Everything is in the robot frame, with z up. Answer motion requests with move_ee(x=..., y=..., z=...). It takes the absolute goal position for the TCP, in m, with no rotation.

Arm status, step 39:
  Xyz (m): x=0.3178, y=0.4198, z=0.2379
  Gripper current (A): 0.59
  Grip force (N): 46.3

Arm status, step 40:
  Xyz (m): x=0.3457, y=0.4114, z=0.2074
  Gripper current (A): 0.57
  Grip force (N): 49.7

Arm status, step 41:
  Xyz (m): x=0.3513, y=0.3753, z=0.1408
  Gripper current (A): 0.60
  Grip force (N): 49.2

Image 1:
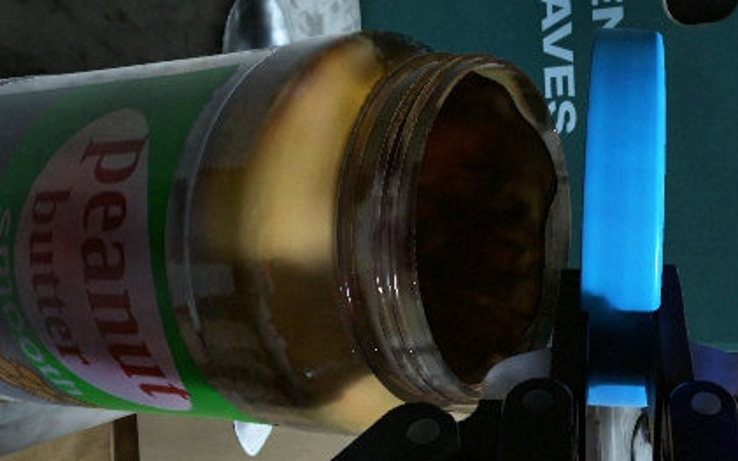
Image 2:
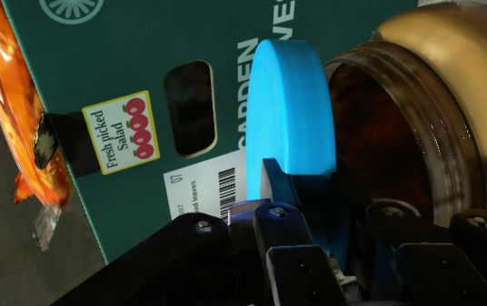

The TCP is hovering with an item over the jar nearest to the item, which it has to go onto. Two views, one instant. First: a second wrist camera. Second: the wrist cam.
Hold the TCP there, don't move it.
move_ee(x=0.3513, y=0.3753, z=0.1408)

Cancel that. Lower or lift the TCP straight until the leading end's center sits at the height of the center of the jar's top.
move_ee(x=0.3513, y=0.3753, z=0.1219)

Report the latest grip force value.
49.2 N

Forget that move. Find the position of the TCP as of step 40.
x=0.3457, y=0.4114, z=0.2074
